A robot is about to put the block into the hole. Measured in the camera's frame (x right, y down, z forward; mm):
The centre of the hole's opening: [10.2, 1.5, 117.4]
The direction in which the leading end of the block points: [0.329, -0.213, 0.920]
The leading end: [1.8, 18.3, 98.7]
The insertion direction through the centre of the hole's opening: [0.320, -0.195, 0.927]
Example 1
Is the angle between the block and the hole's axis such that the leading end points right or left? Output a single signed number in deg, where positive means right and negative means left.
1
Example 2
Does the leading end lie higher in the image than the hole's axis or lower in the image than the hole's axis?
lower
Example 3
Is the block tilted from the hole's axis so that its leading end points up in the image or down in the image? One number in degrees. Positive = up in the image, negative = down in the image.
1
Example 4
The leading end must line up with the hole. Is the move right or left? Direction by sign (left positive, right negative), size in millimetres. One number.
-1
